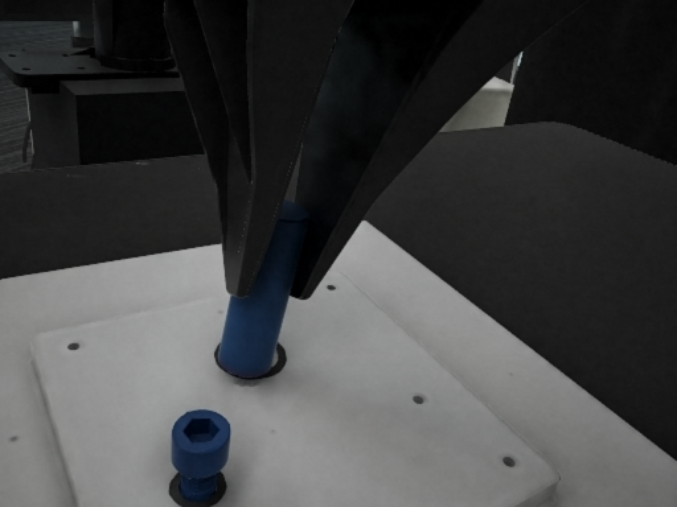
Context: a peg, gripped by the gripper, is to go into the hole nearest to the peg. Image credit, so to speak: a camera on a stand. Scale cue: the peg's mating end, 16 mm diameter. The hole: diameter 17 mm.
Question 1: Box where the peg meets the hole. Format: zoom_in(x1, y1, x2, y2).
zoom_in(100, 180, 380, 460)
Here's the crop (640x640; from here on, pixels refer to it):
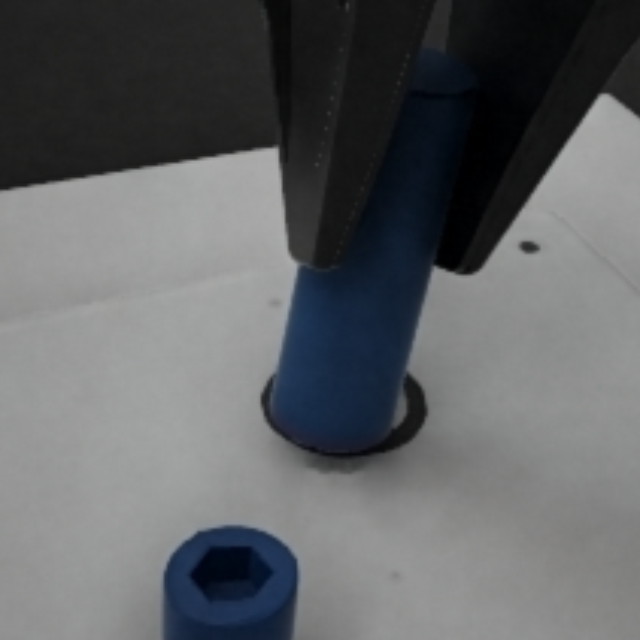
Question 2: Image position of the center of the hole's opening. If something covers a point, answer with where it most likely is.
[343, 400]
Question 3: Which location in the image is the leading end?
[330, 416]
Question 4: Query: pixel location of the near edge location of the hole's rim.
[340, 444]
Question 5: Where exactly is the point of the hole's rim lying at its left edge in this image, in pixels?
[278, 396]
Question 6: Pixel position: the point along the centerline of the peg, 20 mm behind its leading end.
[360, 285]
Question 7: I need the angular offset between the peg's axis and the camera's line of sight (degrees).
55 degrees
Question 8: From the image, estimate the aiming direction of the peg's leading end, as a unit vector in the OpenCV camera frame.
[-0.25, 0.88, 0.39]
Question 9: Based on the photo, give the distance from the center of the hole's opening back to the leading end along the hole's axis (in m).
0.002 m
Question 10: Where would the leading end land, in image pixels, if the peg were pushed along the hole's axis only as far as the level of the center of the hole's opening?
[329, 428]
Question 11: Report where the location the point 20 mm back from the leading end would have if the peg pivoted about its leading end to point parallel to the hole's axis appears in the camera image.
[342, 290]
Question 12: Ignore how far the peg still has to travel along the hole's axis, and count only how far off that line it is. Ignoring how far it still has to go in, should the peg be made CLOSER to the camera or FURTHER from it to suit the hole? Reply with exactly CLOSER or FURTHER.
FURTHER
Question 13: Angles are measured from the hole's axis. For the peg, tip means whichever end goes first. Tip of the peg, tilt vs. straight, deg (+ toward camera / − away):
5°
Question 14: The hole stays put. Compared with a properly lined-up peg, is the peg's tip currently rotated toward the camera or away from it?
The tip is rotated 5° toward the camera.
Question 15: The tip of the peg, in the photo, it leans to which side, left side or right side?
left
